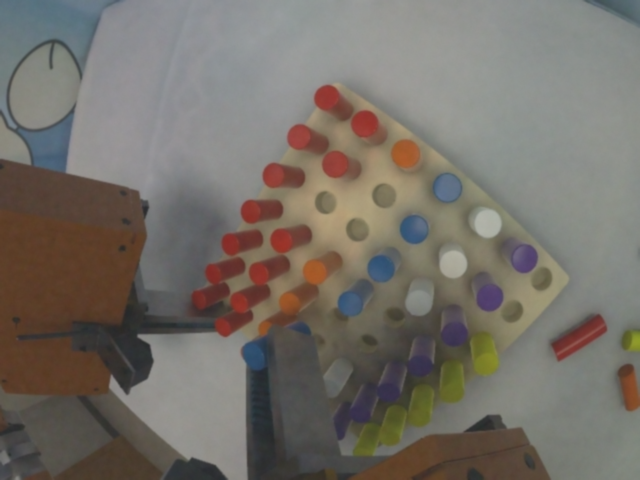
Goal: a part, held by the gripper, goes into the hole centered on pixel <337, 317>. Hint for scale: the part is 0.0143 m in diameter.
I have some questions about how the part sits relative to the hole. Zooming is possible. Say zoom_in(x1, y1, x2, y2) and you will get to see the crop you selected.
zoom_in(210, 220, 380, 390)
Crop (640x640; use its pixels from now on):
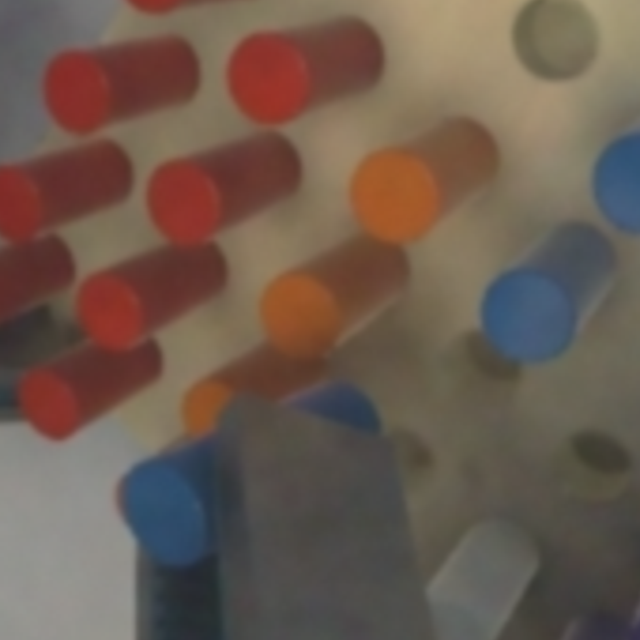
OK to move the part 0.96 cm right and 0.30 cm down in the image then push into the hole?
No. Swing the part's rear end 9.4 degrees right and 4.0 degrees down in the image, pivoting on its leading end. Then make that move, and slide it straight in.
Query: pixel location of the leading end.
(343, 424)
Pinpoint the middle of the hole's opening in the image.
(481, 367)
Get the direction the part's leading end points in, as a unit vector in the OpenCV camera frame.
[0.51, -0.05, 0.86]
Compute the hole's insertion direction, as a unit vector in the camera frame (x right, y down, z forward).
[0.37, -0.13, 0.92]
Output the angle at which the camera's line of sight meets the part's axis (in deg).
39.4
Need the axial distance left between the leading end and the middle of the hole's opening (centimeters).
3.62
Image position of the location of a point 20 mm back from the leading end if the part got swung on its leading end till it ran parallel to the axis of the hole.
(281, 480)
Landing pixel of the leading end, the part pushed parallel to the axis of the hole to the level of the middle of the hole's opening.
(430, 345)
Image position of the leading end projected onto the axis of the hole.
(403, 453)
